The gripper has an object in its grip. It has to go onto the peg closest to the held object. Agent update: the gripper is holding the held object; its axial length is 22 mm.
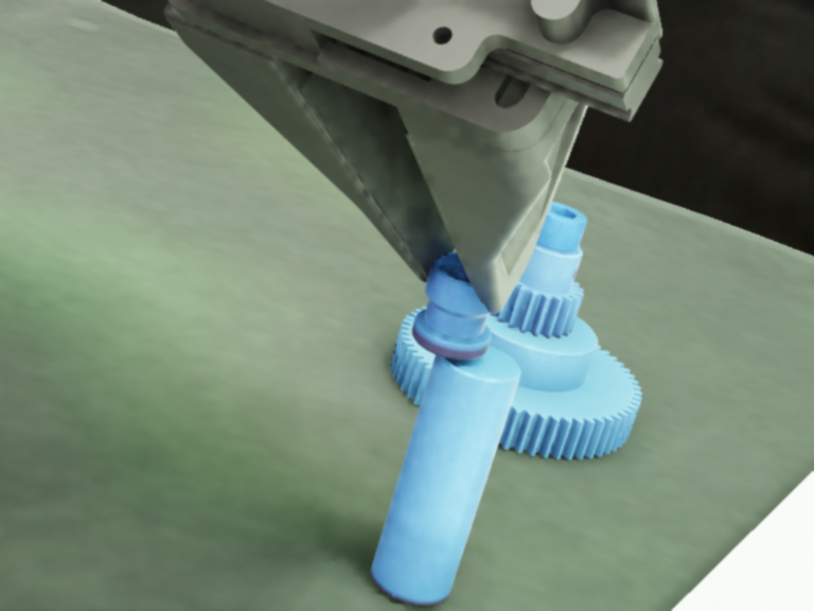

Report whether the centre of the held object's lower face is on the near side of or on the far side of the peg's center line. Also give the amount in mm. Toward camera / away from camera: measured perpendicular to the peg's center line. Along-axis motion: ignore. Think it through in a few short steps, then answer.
Bottom at (449, 341), peg at (479, 359)
Gap along the axis ≈ 1.5 mm
Pushed straight on, it lands at (447, 348)
Its miss has a component of 0.2 px to the far side
Scale that way ≈ 2.16 px/mm
Offset = 0.2 / 2.16 = 0.1 mm
=> far side, 0.1 mm

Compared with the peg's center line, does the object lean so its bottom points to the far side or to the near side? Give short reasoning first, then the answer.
Bottom at (449, 341)
10 mm back along its center line: (461, 292)
If it were straight, that would be at (464, 292)
The difference has a component of 1.3 px to the near side
At about 2.01 px/mm, that's 1.3 / 2.01 = 0.6 mm
Its rear end leans asin(0.6 / 10) = 3° that way, so its bottom points to the far side
=> far side

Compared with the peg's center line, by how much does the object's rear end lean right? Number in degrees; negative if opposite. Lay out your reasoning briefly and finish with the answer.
Bottom at (449, 341)
10 mm back along its center line: (461, 292)
If it were straight, that would be at (464, 292)
The difference has a component of 2.4 px left
At about 5.57 px/mm, that's 2.4 / 5.57 = 0.4 mm
Its rear end leans asin(0.4 / 10) = 2° that way, so its bottom points right
=> -2

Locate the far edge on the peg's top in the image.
(484, 342)

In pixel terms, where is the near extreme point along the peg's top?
(475, 376)

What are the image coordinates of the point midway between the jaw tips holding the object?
(473, 267)

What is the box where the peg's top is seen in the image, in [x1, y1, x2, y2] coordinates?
[437, 338, 521, 380]

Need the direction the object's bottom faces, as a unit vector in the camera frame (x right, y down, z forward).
[-0.21, 0.88, 0.43]

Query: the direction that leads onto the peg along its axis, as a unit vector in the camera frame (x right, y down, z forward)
[-0.26, 0.89, 0.38]

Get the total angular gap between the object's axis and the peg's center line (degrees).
5 deg
